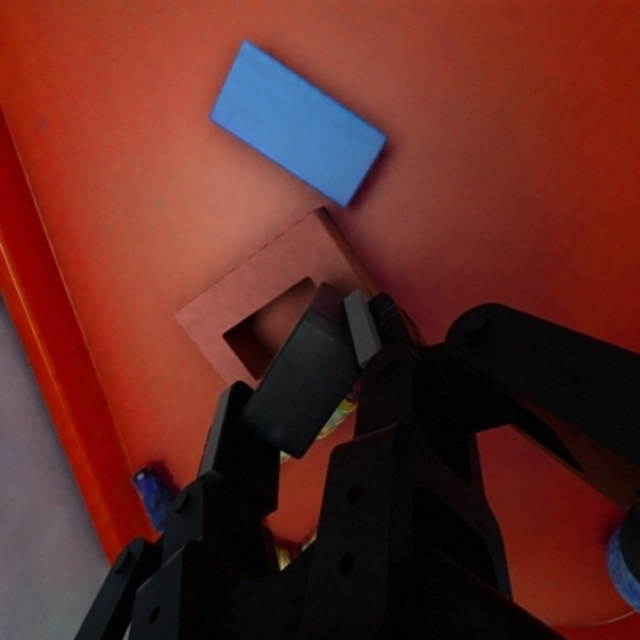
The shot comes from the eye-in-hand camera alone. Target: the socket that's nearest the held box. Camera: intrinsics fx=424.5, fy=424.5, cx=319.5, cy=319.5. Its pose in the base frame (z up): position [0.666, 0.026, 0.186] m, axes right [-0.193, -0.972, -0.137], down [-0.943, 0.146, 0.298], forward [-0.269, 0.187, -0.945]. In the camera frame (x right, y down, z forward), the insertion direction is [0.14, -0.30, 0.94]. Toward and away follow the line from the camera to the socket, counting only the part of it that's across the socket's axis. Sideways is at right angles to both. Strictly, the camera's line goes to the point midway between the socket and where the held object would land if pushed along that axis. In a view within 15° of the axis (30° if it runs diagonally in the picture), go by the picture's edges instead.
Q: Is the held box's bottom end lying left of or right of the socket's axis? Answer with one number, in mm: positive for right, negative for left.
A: 14.9

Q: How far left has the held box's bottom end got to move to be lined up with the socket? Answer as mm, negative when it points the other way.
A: 14.9
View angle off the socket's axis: 23 degrees

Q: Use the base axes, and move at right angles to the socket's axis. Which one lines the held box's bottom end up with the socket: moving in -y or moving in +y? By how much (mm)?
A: 14.9 mm +y
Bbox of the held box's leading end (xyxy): [268, 280, 376, 397]

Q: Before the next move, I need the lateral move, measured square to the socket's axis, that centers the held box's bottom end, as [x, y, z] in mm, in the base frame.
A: [5.2, 14.9, 0.0]

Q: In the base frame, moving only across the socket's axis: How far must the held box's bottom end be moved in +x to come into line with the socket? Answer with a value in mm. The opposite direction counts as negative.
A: 5.2

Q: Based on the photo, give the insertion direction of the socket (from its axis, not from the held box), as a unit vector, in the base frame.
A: [0.00, 0.00, -1.00]
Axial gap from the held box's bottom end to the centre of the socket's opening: 3.1 mm
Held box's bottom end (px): (320, 341)

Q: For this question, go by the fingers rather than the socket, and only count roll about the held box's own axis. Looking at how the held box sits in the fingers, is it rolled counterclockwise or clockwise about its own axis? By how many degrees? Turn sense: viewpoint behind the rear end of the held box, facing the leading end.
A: 20 degrees counterclockwise
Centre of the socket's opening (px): (281, 331)
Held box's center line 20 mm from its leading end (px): (313, 360)

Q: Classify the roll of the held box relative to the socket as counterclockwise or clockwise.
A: Counterclockwise

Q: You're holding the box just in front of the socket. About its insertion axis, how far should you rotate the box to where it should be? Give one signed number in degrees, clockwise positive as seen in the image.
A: +24°

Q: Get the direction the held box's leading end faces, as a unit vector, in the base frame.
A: [-0.03, 0.02, -1.00]
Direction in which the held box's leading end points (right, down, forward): [0.13, -0.27, 0.95]

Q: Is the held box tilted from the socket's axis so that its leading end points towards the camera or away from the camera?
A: Away

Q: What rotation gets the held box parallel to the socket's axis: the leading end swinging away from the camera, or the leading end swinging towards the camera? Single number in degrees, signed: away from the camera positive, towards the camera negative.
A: -2
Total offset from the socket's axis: 15.8 mm
